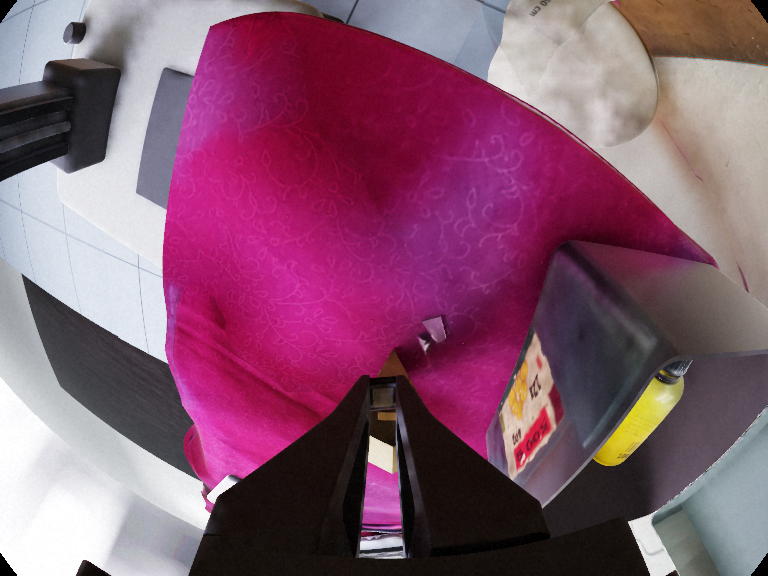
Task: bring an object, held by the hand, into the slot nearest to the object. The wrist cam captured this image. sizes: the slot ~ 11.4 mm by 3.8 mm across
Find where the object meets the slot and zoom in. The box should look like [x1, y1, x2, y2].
[330, 350, 430, 450]
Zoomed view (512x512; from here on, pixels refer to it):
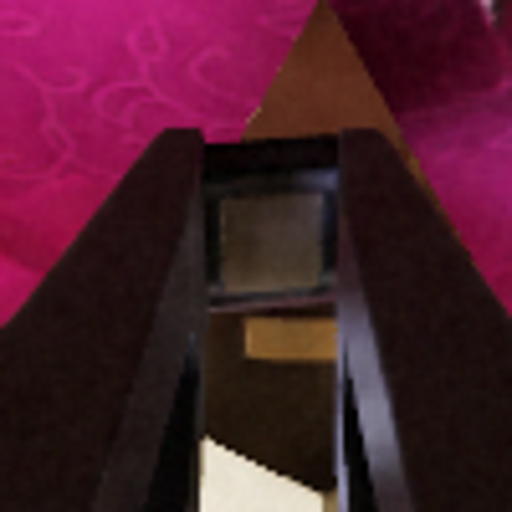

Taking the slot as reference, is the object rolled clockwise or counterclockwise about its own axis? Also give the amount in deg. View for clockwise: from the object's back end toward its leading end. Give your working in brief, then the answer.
Across its leading end, its midline runs from [199, 300] to [341, 289]
Matched to the slot, that would run from [199, 293] to [341, 295]
So it's rolled about 7° counterclockwise
Answer: 7° counterclockwise

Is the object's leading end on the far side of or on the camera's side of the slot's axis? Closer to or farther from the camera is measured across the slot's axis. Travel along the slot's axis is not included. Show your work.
Leading end at [270, 295], slot at [322, 339]
Gap along the axis ≈ 3.0 mm
Pushed straight in, it lands at [271, 318]
Its miss has a component of 21.1 px away from the camera
Scale that way ≈ 10.35 px/mm
Offset = 21.1 / 10.35 = 2.0 mm
Answer: far side

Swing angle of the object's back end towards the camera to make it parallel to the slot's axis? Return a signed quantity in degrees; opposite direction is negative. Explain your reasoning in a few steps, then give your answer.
Leading end at [270, 295]
10 mm back along its center line: [269, 208]
If it were straight, that would be at [268, 210]
The difference has a component of 1.5 px away from the camera
At about 10.56 px/mm, that's 1.5 / 10.56 = 0.1 mm
Its back end leans asin(0.1 / 10) = 1° that way, so its leading end points towards the camera
Answer: 1

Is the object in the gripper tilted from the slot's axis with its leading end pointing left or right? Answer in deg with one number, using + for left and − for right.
0

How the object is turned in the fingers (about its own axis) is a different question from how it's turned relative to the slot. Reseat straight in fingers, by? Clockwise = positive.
+7°

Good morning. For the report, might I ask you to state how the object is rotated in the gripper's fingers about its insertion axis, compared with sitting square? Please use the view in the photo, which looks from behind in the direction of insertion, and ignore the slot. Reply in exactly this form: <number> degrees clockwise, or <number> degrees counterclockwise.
7 degrees counterclockwise

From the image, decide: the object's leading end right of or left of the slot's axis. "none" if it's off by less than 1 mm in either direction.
left

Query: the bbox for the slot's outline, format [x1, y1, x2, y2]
[246, 319, 398, 359]

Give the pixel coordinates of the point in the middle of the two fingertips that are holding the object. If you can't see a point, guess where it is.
[272, 192]

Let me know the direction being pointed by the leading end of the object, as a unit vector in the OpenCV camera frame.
[0.01, 0.86, 0.50]

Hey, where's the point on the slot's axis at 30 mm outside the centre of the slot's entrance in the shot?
[326, 60]

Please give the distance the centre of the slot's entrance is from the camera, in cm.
12.7 cm

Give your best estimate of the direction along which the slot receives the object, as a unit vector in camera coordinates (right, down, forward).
[0.01, 0.86, 0.52]

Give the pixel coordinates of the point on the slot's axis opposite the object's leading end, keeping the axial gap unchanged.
[322, 316]
